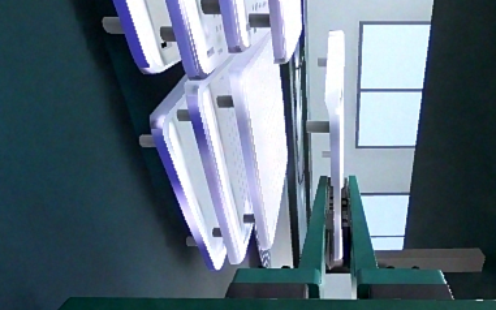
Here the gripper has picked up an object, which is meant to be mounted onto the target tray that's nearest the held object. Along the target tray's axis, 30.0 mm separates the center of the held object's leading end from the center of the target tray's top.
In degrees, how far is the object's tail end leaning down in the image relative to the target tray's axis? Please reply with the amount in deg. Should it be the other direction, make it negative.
1

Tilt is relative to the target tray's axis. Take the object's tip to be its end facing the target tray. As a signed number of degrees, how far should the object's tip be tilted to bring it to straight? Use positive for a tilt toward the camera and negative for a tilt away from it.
+3°

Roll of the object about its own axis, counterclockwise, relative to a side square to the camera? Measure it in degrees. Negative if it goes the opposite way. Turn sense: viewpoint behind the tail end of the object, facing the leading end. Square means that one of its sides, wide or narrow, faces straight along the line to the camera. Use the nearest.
35

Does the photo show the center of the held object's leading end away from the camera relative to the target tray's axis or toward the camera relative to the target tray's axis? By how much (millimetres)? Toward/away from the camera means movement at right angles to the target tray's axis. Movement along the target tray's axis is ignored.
Hard to tell from this view: probably between 13.0 mm toward and 10.0 mm away. A closer look or another angle would help.

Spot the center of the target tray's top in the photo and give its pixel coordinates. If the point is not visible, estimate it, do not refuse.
(274, 134)

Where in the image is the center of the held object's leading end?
(316, 144)

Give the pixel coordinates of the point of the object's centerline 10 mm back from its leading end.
(331, 144)

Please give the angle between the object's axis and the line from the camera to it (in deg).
85 deg

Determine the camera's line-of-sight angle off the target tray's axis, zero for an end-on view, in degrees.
81 deg

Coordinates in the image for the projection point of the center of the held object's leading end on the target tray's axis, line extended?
(316, 133)

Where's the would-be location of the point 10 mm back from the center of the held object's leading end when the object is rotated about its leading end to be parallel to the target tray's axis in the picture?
(331, 144)

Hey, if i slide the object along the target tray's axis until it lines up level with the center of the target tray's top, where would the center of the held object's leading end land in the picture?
(272, 144)
